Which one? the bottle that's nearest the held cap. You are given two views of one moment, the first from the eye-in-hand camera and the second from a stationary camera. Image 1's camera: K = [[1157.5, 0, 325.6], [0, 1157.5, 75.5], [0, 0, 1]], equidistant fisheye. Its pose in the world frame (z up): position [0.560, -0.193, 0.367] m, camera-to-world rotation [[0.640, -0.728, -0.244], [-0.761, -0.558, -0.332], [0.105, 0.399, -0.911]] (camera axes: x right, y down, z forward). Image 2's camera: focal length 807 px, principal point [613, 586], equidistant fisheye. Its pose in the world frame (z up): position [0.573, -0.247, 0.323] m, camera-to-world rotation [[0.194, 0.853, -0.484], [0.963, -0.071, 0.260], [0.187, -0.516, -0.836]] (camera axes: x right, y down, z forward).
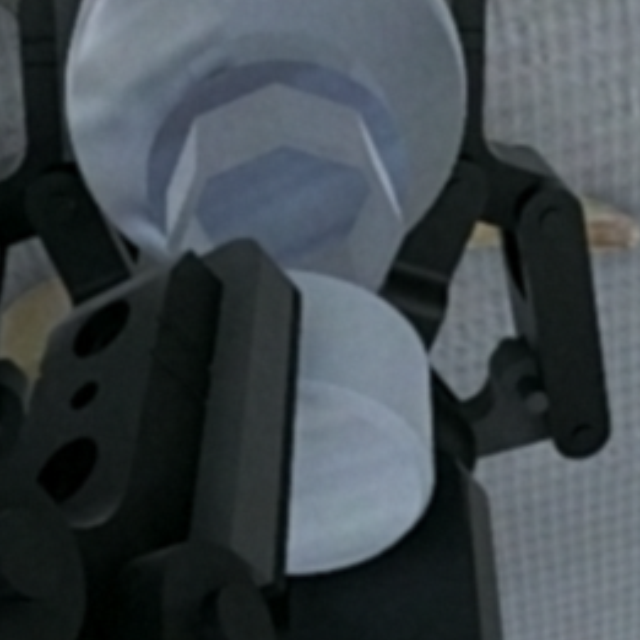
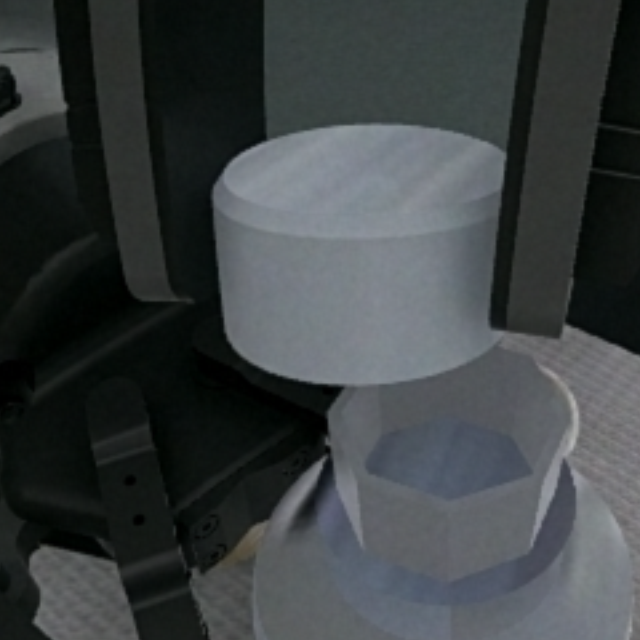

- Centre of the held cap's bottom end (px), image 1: [286, 376]
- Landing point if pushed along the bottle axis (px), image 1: [282, 345]
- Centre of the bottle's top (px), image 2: [449, 412]
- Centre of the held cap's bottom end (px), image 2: [367, 306]
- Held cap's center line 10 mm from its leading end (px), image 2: [368, 222]
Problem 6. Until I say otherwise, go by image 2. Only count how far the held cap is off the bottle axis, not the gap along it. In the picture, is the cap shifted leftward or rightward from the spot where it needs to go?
It's shifted leftward.
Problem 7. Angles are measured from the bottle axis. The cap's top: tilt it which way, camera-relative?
Toward the camera.
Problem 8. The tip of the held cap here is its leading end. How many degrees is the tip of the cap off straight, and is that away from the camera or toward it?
10.7°, toward the camera
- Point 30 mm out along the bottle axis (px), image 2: [467, 160]
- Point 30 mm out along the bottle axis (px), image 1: [313, 421]
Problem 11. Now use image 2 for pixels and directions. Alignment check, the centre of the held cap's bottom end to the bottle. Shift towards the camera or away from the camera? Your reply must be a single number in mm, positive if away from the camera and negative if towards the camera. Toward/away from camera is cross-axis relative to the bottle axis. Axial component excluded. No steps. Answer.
-10.9
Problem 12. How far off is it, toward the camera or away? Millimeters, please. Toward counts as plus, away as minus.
-10.9 mm
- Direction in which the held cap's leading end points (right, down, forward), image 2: [-0.17, 0.67, 0.73]
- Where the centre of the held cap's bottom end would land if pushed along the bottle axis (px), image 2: [369, 345]
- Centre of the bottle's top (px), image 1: [286, 241]
